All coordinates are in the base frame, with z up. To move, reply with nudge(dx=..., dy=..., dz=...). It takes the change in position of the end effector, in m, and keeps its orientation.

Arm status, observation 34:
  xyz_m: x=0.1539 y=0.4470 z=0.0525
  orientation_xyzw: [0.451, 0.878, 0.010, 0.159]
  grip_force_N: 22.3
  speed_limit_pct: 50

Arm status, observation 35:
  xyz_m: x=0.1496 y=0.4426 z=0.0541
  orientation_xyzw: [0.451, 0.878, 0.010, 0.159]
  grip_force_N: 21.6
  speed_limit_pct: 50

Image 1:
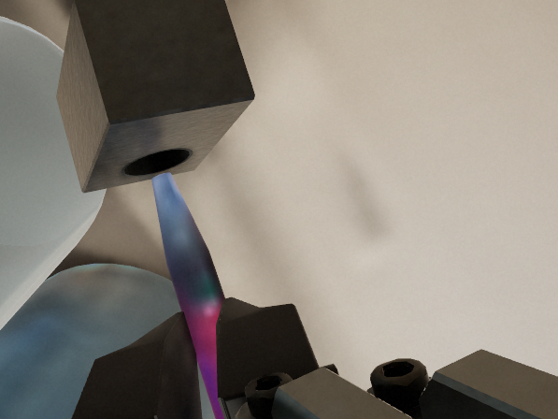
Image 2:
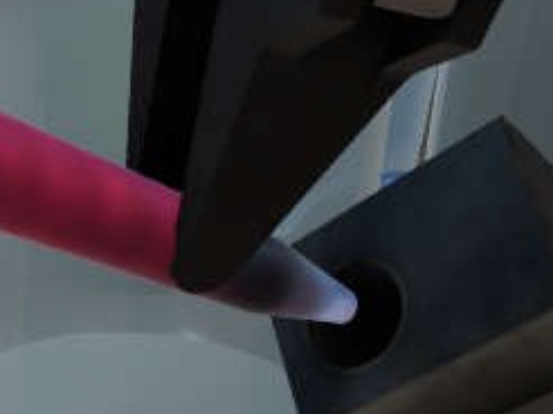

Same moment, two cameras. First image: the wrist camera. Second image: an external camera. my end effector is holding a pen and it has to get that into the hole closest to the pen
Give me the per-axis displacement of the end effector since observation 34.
x=-0.0043 y=-0.0044 z=0.0016
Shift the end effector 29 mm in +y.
nudge(dx=0.0000, dy=0.0290, dz=0.0000)
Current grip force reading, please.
21.6 N
